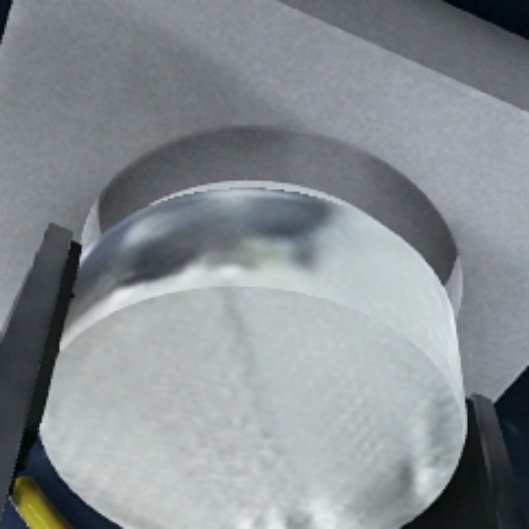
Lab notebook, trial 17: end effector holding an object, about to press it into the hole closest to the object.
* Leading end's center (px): (256, 316)
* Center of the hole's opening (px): (267, 288)
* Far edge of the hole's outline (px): (246, 412)
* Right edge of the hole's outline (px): (457, 318)
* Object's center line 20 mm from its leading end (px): (249, 398)
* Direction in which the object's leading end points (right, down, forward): [0.07, -0.71, 0.70]
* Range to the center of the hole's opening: 20.6 cm
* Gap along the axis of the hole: 8 mm
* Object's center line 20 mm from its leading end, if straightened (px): (242, 396)
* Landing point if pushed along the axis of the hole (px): (261, 287)
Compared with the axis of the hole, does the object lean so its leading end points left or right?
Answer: Left
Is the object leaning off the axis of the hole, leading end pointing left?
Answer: Yes
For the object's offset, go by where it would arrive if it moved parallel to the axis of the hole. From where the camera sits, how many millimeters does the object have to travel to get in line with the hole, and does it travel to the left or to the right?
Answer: 1 mm, to the right
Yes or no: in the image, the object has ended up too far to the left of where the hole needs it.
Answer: Yes
